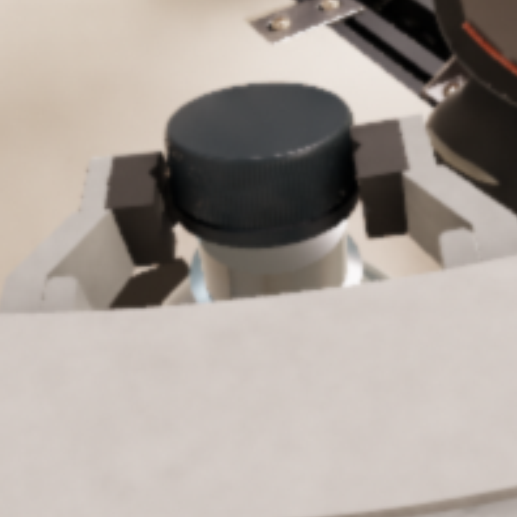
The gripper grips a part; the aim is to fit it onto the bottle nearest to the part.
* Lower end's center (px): [266, 197]
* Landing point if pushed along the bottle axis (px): [268, 219]
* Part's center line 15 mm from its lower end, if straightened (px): [261, 143]

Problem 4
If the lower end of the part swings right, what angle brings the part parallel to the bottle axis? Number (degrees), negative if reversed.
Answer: -1

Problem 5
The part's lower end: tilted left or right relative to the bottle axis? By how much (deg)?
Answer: Right, 1 degree

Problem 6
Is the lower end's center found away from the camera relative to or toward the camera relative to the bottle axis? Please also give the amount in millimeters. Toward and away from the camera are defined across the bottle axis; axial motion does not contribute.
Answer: Toward, 0.3 mm

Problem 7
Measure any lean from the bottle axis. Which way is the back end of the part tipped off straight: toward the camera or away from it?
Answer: The back end is tipped away from the camera.
